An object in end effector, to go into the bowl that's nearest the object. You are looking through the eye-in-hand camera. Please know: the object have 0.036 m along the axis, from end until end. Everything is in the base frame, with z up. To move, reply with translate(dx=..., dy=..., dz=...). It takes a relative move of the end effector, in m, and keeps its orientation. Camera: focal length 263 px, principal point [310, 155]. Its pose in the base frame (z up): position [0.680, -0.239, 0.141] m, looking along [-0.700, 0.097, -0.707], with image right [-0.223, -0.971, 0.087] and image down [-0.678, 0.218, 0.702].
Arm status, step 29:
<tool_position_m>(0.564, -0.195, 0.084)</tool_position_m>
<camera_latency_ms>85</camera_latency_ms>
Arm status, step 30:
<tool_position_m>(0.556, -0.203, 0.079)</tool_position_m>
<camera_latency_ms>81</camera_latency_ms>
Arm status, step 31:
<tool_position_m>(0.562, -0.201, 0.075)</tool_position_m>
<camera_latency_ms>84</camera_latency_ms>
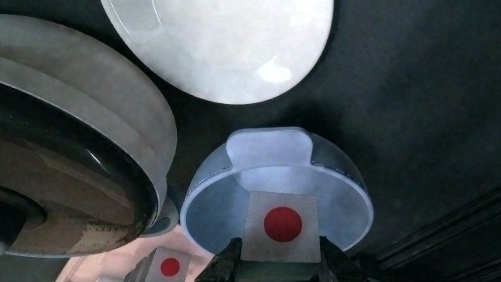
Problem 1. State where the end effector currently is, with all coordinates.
(0.562, -0.201, 0.075)

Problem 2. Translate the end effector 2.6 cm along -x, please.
translate(dx=-0.026, dy=0.000, dz=0.000)

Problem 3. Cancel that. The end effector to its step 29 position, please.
translate(dx=0.002, dy=0.006, dz=0.009)

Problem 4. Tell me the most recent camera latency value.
84 ms

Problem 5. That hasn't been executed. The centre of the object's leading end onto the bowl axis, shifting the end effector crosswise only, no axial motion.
translate(dx=-0.027, dy=0.008, dz=0.000)
